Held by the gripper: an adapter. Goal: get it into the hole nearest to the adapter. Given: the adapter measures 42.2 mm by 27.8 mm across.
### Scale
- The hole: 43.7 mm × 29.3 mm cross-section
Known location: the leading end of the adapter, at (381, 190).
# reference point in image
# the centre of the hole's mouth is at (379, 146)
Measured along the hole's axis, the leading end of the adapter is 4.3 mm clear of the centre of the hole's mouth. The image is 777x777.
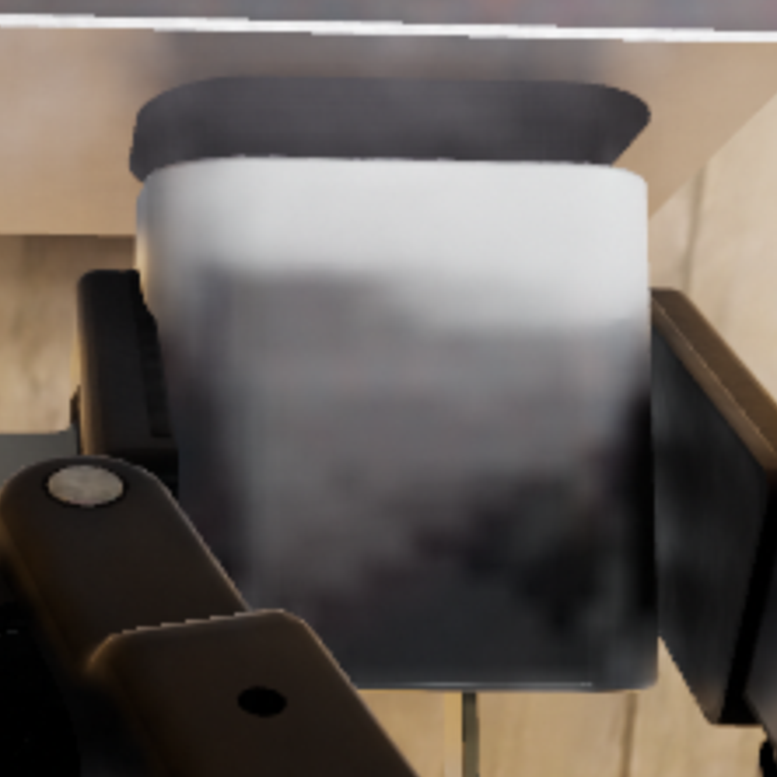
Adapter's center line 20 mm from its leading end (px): (383, 419)
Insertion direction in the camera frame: [0.00, -0.96, 0.29]
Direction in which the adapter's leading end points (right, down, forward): [0.01, -0.99, 0.12]
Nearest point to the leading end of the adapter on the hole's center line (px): (381, 191)
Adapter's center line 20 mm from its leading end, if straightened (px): (391, 413)
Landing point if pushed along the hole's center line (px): (379, 144)

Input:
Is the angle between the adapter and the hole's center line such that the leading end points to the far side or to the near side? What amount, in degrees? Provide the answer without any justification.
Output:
9° to the near side

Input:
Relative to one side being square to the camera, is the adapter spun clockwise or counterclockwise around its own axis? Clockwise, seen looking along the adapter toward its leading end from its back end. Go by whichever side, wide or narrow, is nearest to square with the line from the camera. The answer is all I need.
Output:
Clockwise

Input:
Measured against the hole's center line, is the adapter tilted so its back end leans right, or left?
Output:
Left

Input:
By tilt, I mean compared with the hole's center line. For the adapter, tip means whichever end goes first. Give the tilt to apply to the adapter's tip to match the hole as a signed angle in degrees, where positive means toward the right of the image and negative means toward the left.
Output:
-2°

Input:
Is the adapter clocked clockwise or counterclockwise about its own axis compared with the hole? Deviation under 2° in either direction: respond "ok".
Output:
ok

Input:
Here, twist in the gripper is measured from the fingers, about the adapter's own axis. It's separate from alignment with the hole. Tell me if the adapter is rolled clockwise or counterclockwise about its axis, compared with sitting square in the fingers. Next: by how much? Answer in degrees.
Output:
0°
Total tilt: 10°
